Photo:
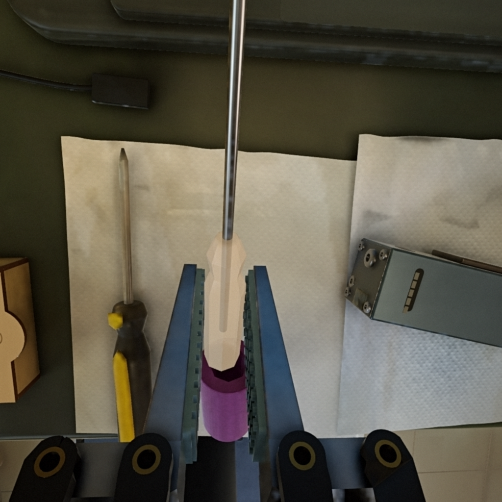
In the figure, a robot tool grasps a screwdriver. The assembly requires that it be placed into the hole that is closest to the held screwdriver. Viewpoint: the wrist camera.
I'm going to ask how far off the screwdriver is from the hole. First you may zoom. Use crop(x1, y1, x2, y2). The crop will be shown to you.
crop(160, 280, 290, 410)
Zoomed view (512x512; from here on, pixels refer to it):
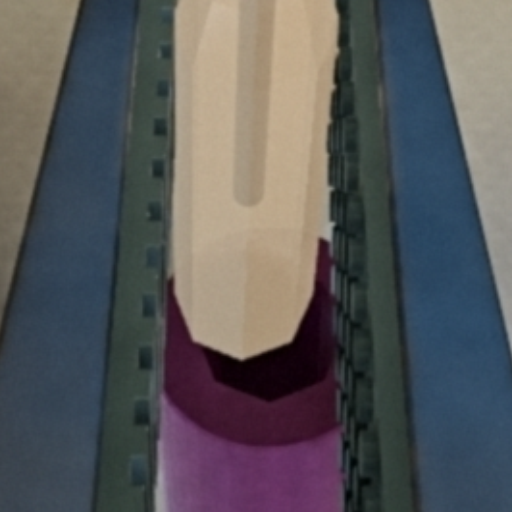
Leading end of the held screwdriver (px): (243, 302)
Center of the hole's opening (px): (270, 330)
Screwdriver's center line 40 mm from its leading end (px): (253, 90)
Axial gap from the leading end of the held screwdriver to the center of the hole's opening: 7.4 mm
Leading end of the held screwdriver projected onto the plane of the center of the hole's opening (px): (243, 334)
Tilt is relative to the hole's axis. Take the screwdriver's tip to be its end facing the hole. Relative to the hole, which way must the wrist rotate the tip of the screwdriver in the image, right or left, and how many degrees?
Right, 2 degrees
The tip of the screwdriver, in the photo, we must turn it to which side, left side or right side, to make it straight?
right
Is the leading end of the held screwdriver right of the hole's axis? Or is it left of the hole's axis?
Left
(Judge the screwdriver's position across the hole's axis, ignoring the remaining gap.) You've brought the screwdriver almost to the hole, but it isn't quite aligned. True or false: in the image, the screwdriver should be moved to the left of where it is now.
False
